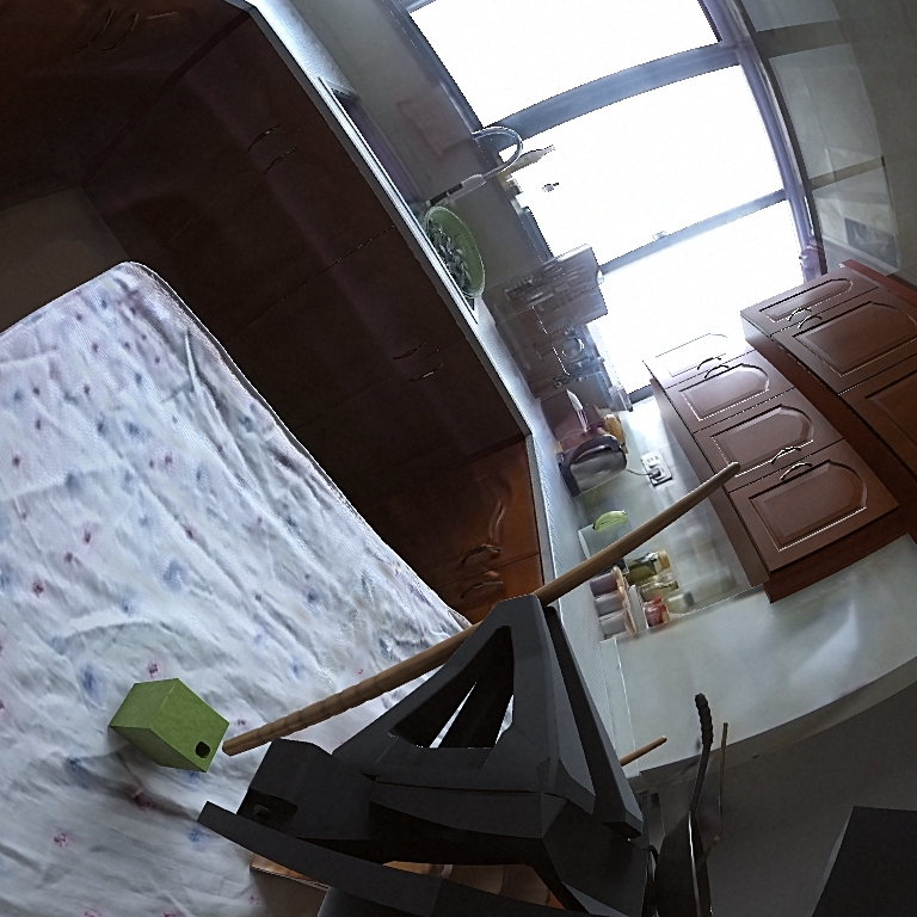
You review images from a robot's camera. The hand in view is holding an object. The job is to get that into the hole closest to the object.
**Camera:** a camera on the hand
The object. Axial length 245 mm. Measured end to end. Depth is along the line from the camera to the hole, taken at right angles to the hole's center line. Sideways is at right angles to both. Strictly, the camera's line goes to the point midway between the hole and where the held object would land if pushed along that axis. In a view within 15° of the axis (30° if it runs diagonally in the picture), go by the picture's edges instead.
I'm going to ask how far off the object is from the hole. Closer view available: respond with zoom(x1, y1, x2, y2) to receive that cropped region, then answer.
zoom(150, 670, 270, 790)
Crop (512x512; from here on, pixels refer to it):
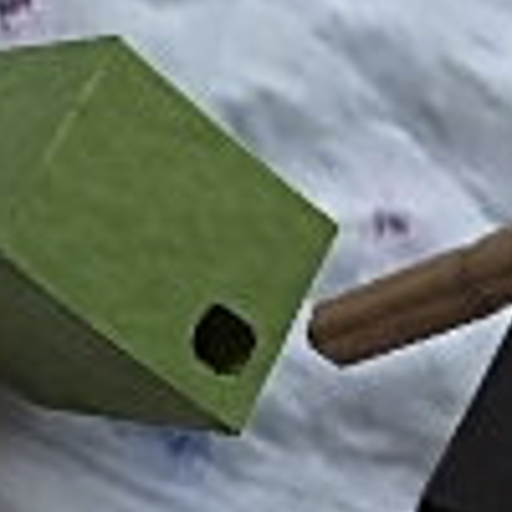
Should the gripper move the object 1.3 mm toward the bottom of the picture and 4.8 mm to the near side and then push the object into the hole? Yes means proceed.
No. Tilt the object's tail end 14 degrees toward the bottom of the picture and 3 degrees to the near side, pivoting on its leading end. Then make that move, and guide it straight in.
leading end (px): (330, 335)
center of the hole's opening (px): (223, 341)
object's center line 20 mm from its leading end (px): (440, 294)
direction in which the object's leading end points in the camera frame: [-0.83, 0.55, 0.13]
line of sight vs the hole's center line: 32 degrees
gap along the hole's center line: 15.3 mm
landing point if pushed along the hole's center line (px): (257, 332)
